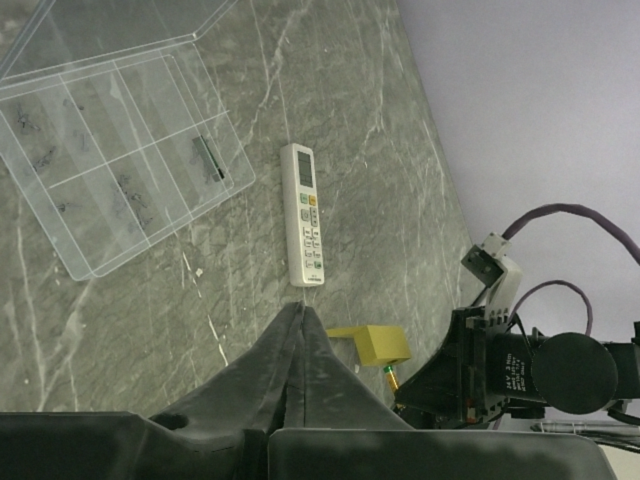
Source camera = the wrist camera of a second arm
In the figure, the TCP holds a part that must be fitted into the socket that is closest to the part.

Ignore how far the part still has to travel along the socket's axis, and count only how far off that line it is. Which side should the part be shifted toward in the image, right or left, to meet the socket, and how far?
Right, 6.3 mm

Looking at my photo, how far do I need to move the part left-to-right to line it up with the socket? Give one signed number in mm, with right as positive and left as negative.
+6.3 mm

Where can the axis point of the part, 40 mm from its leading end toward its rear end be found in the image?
(401, 403)

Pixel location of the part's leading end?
(386, 365)

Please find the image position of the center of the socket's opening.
(391, 361)

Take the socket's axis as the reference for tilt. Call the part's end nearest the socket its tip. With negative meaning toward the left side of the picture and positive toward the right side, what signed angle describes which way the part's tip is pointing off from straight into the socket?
-4°

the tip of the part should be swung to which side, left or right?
right

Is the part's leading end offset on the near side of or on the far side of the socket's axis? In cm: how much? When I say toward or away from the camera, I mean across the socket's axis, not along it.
Hard to tell from this view: probably between 0.30 cm to the near side and 1.70 cm to the far side. I'd look again from closer, or from another side.

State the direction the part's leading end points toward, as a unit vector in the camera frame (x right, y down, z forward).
[-0.34, -0.88, 0.32]

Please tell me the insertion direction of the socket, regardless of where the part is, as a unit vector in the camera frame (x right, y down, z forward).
[-0.25, -0.86, 0.44]

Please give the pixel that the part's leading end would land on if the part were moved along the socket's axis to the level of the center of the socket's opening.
(386, 363)

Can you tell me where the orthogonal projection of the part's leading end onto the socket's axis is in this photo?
(392, 364)

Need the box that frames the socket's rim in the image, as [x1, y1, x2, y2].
[385, 359, 398, 364]

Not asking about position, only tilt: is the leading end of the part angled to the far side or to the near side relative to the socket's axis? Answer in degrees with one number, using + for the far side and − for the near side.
-7

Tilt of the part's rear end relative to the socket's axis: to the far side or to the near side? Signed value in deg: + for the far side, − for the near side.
7

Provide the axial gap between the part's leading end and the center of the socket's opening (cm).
0.24 cm
